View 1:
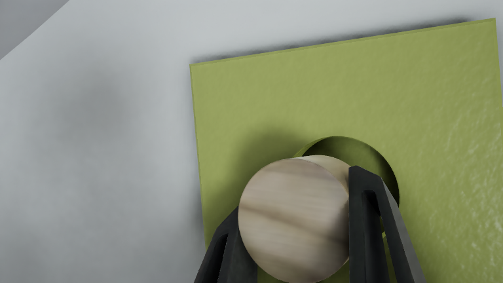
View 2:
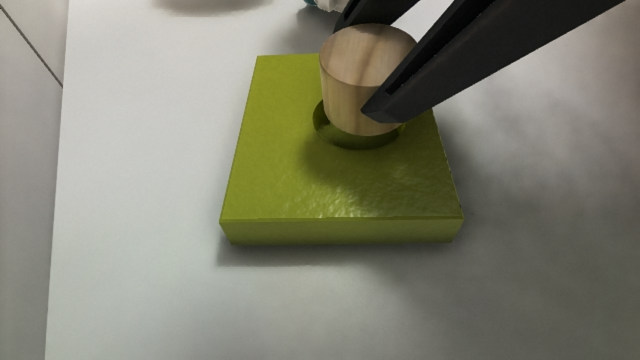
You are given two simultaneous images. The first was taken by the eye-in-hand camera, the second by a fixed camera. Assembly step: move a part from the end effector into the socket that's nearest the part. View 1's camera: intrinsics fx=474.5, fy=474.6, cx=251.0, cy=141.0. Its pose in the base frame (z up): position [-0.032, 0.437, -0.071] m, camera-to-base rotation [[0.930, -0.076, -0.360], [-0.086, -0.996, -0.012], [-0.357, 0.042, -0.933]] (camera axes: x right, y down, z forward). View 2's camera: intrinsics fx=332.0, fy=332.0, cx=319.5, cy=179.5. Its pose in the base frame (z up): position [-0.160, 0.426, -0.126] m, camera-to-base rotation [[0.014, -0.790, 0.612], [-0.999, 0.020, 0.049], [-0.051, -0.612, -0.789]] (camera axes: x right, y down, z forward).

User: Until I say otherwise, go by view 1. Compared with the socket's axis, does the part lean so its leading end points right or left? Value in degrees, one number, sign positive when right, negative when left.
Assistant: 5
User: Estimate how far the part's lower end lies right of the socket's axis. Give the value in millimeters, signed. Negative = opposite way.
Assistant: -3
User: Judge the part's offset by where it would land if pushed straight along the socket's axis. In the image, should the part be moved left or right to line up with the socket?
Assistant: Right
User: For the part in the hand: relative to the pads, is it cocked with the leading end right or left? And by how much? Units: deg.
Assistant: 0 deg
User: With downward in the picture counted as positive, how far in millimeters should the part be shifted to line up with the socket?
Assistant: -3 mm
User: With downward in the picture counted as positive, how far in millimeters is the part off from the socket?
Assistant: +3 mm
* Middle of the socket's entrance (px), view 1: (337, 195)
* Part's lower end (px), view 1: (319, 209)
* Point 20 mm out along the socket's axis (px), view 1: (323, 206)
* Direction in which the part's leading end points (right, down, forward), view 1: [0.43, -0.02, 0.90]
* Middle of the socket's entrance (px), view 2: (358, 116)
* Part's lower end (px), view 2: (366, 103)
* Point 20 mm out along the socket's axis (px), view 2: (360, 72)
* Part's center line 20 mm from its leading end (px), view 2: (368, 56)
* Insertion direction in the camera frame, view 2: [0.05, 0.61, 0.79]
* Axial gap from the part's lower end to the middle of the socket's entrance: 9 mm
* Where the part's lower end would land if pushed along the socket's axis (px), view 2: (365, 122)
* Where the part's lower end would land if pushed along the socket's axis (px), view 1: (326, 203)
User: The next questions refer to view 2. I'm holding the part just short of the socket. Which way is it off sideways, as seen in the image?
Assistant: Right.
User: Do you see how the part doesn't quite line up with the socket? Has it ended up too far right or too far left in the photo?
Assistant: It's ended up too far right.
